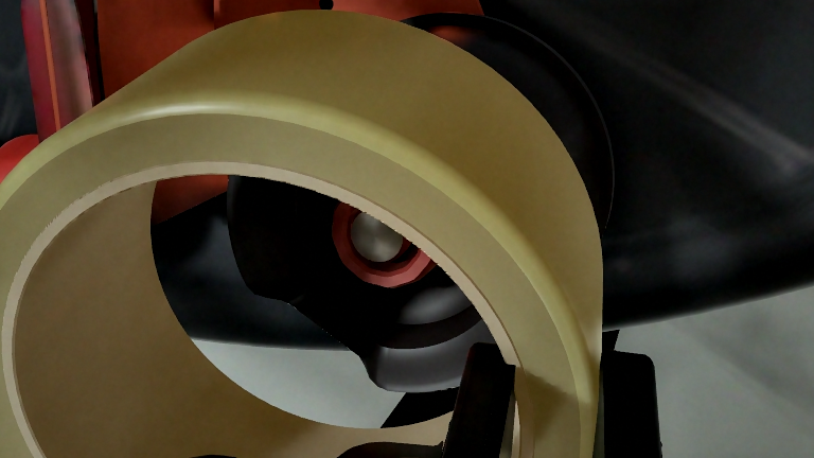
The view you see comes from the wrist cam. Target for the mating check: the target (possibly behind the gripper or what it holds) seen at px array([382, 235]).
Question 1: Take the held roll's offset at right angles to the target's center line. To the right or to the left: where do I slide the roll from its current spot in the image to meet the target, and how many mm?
To the right, 4.2 mm
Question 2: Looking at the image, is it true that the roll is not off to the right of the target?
Yes
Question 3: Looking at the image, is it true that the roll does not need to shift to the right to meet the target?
No
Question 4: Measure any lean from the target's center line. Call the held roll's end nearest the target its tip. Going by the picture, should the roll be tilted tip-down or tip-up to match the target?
tip-down
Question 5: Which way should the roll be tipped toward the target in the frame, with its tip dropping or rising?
dropping
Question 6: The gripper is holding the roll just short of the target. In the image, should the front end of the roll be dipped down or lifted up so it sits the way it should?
down
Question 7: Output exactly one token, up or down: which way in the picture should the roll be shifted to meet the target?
up
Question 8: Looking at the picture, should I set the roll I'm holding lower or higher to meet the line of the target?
higher
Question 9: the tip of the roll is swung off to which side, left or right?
left
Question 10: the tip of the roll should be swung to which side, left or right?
right
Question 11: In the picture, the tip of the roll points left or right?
left
